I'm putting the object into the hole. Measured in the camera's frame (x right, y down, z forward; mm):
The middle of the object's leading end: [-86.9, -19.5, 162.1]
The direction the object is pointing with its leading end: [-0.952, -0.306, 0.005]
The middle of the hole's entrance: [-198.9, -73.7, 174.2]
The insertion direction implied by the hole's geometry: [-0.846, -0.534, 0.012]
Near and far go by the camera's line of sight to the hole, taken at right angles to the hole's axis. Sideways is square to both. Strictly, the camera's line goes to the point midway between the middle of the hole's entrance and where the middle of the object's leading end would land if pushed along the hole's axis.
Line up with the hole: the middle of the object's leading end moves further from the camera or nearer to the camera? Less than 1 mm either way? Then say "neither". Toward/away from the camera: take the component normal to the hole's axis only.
Further
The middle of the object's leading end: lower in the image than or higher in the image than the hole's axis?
Higher
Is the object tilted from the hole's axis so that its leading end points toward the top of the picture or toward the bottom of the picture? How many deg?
Down, 14°
